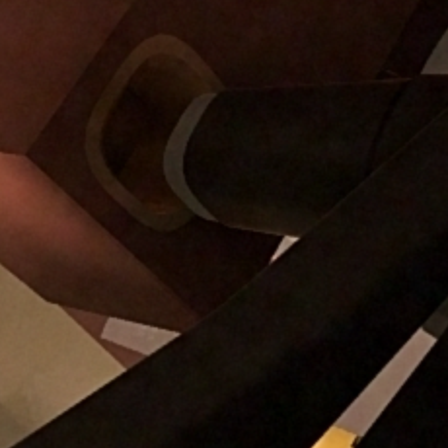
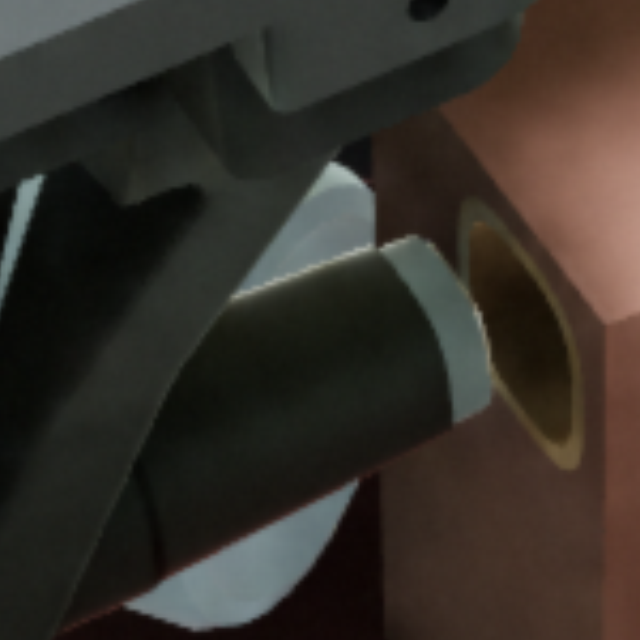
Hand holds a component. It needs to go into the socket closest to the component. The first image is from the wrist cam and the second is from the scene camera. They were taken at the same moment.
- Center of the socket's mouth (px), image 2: (520, 333)
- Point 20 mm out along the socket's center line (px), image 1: (321, 151)
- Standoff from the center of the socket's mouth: 3 mm
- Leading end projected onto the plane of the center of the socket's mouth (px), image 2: (497, 302)

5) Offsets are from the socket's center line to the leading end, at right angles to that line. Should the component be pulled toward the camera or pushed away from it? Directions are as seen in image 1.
pulled
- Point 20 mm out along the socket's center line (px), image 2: (248, 442)
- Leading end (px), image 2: (457, 318)

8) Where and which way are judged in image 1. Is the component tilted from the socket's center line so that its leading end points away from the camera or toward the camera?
Toward
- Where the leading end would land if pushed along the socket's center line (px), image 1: (183, 154)

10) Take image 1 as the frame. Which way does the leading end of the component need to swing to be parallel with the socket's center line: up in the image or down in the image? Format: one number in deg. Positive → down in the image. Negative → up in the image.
-3

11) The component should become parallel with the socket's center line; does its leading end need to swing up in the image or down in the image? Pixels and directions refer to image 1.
Up
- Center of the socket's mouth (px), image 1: (166, 133)
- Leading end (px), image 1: (205, 157)
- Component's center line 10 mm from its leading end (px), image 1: (284, 161)
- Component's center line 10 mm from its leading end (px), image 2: (321, 377)
